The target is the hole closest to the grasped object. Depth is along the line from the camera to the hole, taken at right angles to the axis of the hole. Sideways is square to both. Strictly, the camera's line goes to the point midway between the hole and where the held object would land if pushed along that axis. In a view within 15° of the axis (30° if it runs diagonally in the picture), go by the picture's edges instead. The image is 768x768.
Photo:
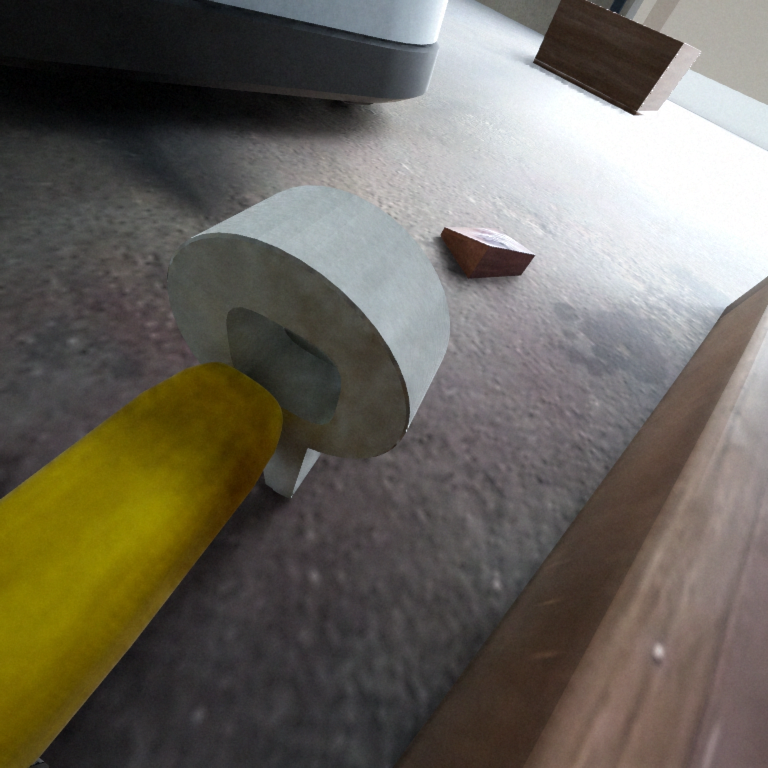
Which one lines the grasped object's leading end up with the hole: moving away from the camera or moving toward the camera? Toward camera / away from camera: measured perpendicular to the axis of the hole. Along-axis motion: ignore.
toward
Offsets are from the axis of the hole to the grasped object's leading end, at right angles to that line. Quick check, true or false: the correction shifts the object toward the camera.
True
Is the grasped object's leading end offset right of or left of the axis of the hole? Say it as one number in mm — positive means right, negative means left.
-1.8
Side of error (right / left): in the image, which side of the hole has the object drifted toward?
Left
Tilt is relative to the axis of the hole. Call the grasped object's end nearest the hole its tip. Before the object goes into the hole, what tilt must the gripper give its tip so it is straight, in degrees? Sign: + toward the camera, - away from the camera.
-5°
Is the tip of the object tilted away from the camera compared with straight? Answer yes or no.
no
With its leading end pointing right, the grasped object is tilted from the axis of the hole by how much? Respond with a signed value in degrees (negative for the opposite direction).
1
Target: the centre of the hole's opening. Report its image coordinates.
[282, 372]
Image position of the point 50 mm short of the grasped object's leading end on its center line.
[74, 573]
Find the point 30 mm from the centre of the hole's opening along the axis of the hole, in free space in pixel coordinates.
[188, 471]
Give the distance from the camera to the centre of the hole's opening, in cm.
8.9 cm
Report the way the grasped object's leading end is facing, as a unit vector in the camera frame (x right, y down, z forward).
[0.47, -0.68, 0.56]
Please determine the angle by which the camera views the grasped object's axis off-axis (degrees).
70°
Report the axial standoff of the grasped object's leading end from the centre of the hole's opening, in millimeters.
2.5 mm
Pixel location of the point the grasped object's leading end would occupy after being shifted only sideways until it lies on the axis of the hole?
[276, 379]
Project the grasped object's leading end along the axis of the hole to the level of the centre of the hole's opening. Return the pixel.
[257, 388]
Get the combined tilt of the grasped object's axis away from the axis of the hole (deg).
5°
